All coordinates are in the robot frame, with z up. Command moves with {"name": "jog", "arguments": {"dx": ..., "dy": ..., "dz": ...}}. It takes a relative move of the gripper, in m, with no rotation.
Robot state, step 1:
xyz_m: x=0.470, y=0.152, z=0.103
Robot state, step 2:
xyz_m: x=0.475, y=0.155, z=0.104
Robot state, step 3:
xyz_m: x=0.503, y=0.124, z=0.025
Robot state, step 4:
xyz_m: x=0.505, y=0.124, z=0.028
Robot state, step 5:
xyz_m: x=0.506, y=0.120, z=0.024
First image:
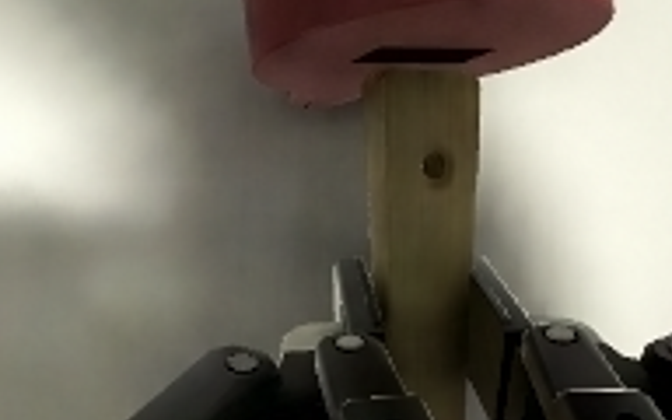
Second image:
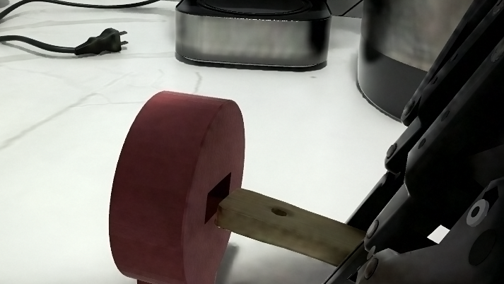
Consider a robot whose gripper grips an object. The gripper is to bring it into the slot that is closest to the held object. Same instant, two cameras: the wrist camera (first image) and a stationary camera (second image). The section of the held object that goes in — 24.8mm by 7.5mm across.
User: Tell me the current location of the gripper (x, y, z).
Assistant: x=0.506, y=0.120, z=0.024

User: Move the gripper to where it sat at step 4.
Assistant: {"name": "jog", "arguments": {"dx": -0.001, "dy": 0.004, "dz": 0.004}}
